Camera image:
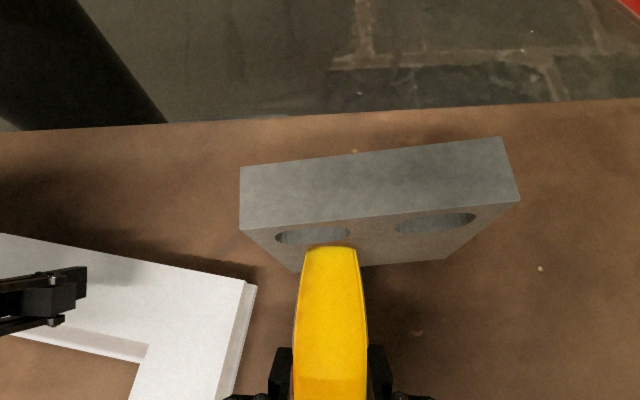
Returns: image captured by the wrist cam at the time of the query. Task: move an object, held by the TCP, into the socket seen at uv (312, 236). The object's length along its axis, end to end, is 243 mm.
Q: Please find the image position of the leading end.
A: (330, 247)

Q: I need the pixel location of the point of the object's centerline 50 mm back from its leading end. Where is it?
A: (330, 361)

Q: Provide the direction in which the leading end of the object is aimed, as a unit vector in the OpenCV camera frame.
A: [0.02, -0.89, 0.46]

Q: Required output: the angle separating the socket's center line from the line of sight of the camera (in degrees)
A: 75.1°

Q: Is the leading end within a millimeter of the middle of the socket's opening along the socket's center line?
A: Yes

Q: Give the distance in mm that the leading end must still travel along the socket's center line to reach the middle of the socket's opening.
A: 1.0 mm

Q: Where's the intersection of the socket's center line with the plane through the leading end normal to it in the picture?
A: (313, 238)

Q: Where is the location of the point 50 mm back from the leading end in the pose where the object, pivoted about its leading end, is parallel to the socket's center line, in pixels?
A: (341, 360)

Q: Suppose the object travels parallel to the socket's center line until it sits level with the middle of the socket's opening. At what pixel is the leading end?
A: (330, 245)

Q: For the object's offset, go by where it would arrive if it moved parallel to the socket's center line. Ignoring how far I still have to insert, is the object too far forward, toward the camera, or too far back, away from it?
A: It's too far back.

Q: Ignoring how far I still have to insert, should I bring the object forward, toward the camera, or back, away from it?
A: I should bring it forward.

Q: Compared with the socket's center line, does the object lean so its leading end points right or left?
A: Right

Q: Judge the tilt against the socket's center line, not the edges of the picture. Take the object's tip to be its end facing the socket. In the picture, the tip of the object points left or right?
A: right

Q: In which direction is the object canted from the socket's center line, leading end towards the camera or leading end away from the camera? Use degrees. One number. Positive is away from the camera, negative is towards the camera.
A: 6.4

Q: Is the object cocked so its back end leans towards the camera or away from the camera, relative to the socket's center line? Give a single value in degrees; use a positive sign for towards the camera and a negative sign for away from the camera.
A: 6.4
